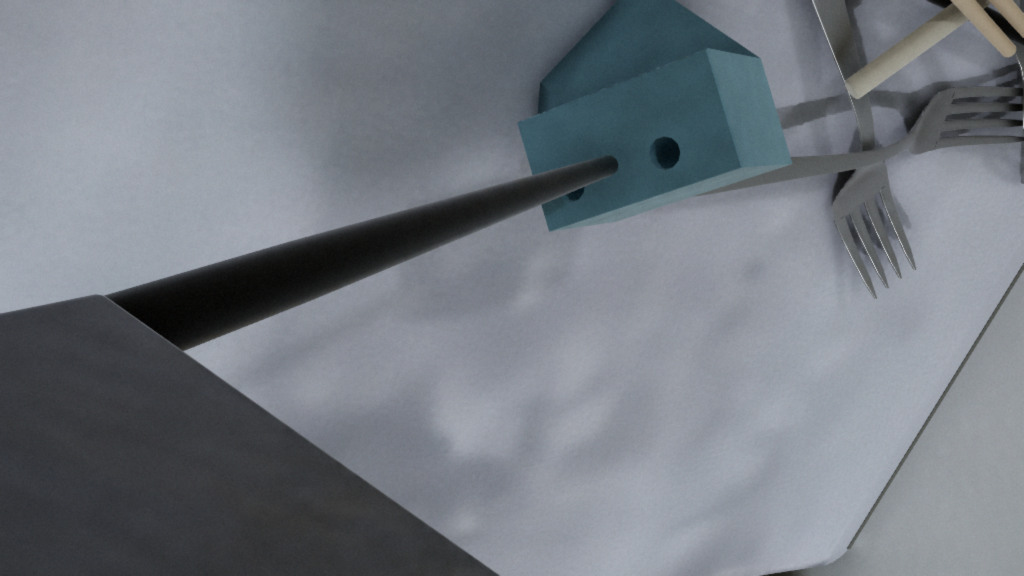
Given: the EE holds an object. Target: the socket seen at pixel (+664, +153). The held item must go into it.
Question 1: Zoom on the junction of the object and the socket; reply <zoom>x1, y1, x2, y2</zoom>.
<zoom>530, 60, 710, 240</zoom>
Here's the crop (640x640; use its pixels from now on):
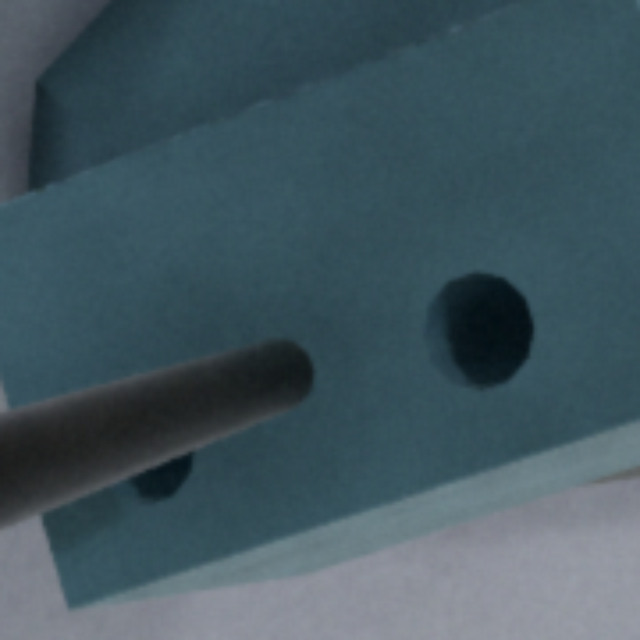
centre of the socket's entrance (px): [478, 331]
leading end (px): [282, 373]
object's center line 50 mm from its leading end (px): [34, 458]
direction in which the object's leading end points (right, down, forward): [0.32, -0.18, 0.93]
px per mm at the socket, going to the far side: 15.1
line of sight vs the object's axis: 15.3°
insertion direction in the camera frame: [0.47, -0.11, 0.87]
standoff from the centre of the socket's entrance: 11 mm
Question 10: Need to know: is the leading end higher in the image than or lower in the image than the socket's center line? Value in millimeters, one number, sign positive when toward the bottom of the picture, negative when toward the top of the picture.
+2
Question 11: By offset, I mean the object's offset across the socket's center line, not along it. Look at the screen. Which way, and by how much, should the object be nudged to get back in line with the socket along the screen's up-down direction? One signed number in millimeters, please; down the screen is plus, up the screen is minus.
-2 mm
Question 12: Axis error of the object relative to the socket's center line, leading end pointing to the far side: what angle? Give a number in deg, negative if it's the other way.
+9.0
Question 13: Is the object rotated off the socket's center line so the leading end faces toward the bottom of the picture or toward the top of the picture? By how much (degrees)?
up, 4.1°
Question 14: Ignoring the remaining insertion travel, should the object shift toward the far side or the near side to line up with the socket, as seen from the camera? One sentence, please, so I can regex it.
It should shift toward the near side.
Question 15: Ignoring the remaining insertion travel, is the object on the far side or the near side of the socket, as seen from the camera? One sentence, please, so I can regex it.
It is on the far side.
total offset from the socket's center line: 9 mm
